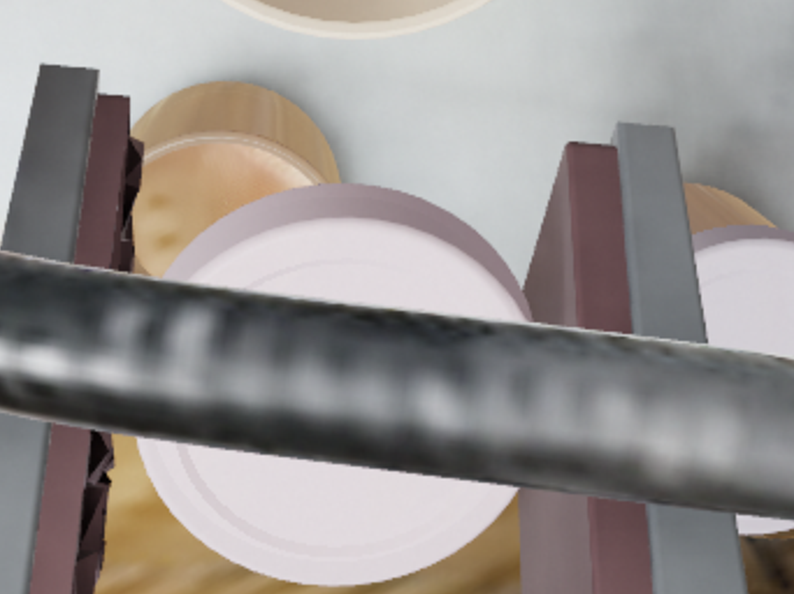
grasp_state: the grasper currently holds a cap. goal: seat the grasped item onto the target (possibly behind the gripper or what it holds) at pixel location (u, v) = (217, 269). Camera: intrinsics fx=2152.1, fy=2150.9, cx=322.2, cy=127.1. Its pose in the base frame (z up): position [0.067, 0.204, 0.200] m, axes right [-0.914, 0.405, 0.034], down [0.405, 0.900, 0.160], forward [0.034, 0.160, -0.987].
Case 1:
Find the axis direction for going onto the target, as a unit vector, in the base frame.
[0.00, 0.00, -1.00]
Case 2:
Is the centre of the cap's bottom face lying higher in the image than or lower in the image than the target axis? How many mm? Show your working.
Leading end at (336, 366), target at (217, 269)
Gap along the axis ≈ 37.5 mm
Pushed straight on, it lands at (316, 233)
Its miss has a component of 34.9 px up in the image
Scale that way ≈ 12.88 px/mm
Offset = 34.9 / 12.88 = 2.7 mm
So: higher, 2.7 mm
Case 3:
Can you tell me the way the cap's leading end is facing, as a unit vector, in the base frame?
[-0.09, -0.17, -0.98]
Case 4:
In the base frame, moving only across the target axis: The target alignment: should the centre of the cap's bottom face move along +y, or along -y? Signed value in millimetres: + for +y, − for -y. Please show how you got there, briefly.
Move right ≈ -7.6 mm, along [-0.91, 0.40, 0.00]
Move down in the image ≈ 2.7 mm, along [0.40, 0.91, 0.00]
y: -7.6 × 0.4 + 2.7 × 0.91 = -0.6 mm
So: -0.6
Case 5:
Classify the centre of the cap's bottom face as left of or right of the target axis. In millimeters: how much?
right, 7.6 mm
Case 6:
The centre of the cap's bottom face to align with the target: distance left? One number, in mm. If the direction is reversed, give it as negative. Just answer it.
7.6
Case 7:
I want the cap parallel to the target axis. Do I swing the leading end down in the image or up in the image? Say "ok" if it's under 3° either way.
down
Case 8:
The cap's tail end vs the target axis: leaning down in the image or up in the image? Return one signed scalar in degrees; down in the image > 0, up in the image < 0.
11
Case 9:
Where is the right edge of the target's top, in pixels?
(358, 268)
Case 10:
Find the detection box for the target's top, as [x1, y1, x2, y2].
[75, 131, 358, 404]
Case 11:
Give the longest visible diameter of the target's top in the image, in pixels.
283 px
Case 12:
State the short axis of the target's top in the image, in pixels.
271 px
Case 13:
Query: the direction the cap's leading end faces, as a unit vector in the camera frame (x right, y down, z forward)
[-0.02, -0.35, 0.94]
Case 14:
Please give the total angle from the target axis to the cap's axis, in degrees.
11°
